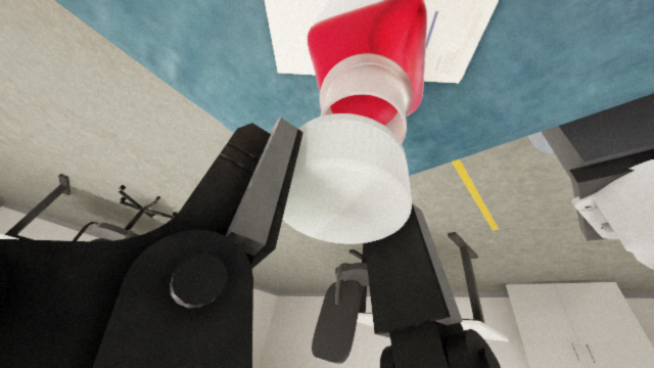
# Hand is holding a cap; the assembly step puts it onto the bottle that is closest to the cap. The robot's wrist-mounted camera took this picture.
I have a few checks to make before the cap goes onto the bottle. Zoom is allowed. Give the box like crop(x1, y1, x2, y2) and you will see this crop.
crop(220, 40, 450, 270)
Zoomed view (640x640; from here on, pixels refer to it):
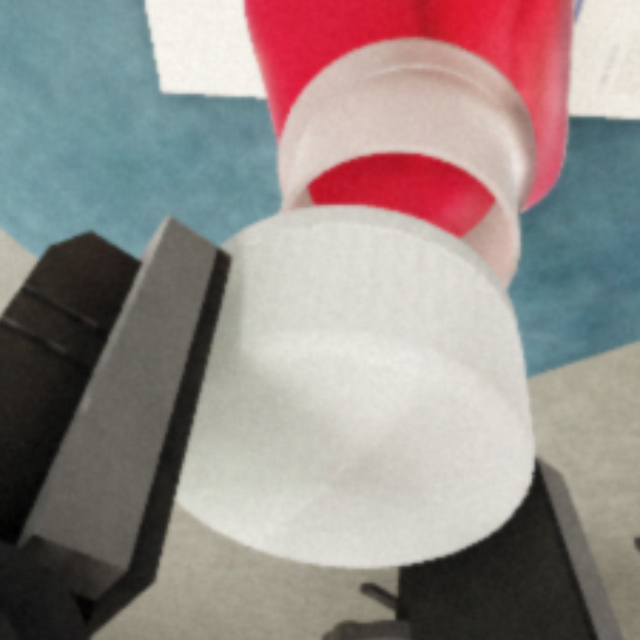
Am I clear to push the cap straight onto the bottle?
Not yet. Tilt the cap's tail end 2° to the left and 4° away from the viewer, pivoting on its leading end. Move the cap 4 mm to the right. Then guide it straight on.
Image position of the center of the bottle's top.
x=392, y=259
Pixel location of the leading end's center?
x=344, y=352
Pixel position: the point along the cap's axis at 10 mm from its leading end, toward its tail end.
x=337, y=414
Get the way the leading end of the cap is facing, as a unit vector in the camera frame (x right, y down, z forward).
[0.13, -0.75, 0.64]
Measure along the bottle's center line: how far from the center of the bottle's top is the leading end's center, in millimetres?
19 mm
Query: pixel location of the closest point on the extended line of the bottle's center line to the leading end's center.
x=380, y=357
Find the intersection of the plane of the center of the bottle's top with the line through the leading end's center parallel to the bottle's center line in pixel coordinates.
x=360, y=254
